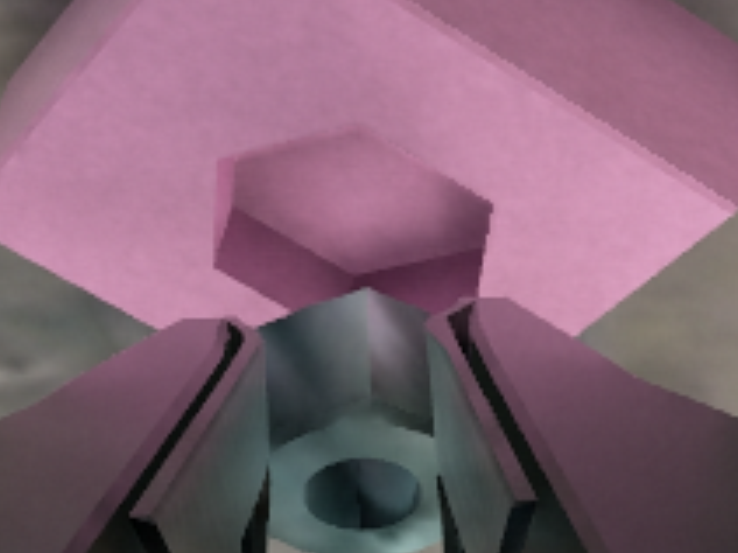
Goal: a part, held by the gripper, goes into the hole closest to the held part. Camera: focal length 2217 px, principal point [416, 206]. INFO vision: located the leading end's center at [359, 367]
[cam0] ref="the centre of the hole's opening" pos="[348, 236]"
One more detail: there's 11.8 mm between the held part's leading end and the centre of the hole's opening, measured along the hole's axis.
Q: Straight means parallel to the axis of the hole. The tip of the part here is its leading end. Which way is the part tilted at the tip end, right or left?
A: Left
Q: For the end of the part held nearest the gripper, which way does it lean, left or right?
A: right
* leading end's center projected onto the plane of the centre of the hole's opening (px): [387, 245]
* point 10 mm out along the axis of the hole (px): [322, 339]
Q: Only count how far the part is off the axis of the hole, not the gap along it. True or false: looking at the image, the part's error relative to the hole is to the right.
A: True
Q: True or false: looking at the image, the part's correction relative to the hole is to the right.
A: False
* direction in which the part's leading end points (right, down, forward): [-0.04, -0.72, 0.70]
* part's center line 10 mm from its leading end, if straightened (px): [332, 482]
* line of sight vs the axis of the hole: 48°
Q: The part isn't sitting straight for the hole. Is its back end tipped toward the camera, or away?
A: Toward
